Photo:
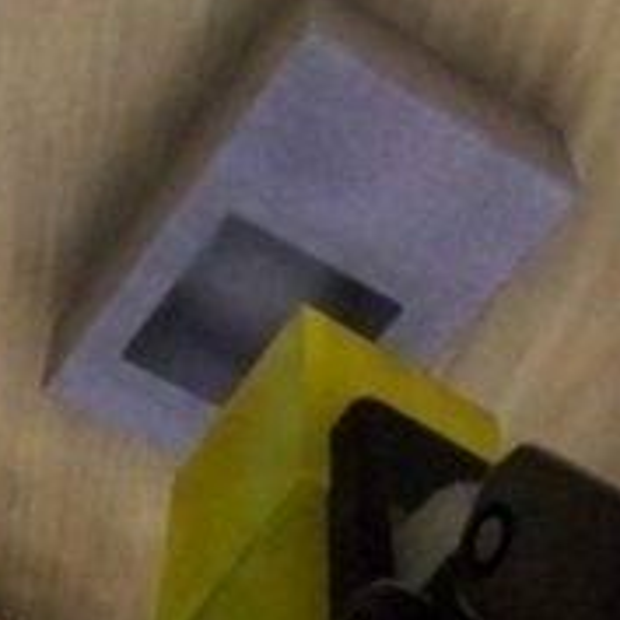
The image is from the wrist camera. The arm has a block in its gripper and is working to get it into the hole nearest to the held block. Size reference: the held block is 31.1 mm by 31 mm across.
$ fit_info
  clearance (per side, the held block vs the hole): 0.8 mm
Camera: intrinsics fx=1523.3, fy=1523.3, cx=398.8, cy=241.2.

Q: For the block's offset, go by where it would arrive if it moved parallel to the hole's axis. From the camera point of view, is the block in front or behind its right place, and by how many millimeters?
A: In front, 11.4 mm
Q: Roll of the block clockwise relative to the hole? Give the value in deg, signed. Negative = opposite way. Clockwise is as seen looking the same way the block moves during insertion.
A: 0
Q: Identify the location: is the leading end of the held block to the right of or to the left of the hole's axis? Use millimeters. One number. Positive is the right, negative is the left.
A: 10.4
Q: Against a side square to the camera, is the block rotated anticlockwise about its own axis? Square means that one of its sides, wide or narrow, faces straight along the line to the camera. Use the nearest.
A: no
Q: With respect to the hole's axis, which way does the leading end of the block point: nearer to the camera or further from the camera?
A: further
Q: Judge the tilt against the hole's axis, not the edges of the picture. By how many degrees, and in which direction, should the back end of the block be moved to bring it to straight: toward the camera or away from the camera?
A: 7°, away from the camera
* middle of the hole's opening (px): (261, 332)
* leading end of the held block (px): (335, 447)
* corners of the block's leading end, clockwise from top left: (302, 302), (500, 418), (365, 580), (171, 476)
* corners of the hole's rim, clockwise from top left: (229, 209), (405, 307), (290, 442), (119, 356)
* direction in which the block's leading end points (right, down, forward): [-0.06, -0.43, 0.90]
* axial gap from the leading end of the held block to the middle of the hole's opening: 42.2 mm
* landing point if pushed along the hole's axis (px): (328, 271)
